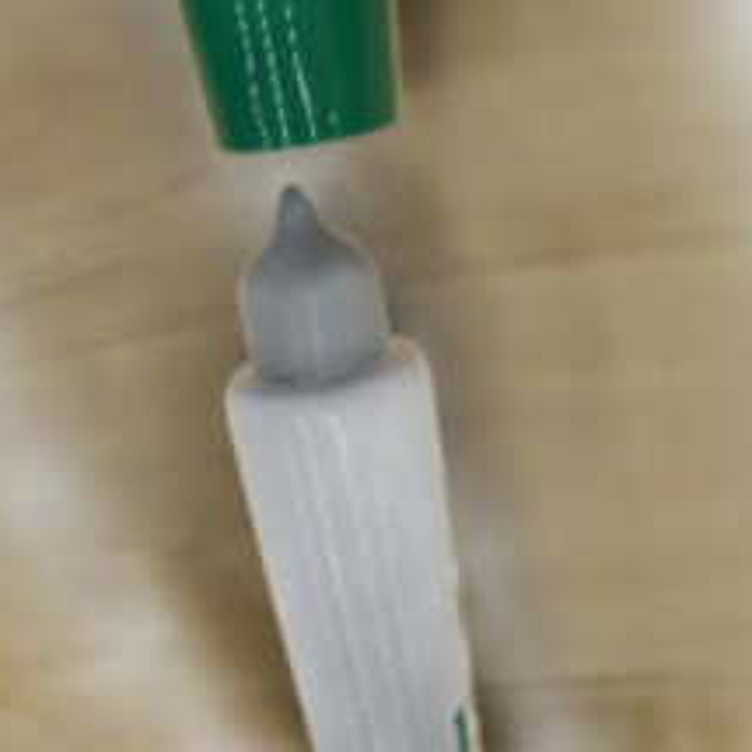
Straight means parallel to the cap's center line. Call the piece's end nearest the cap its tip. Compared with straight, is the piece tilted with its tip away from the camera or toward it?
It's tilted with its tip away from the camera.
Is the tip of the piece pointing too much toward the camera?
No
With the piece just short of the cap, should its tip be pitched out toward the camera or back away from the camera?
Out toward the camera
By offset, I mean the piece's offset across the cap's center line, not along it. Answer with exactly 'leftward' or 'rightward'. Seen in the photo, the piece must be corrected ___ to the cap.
rightward
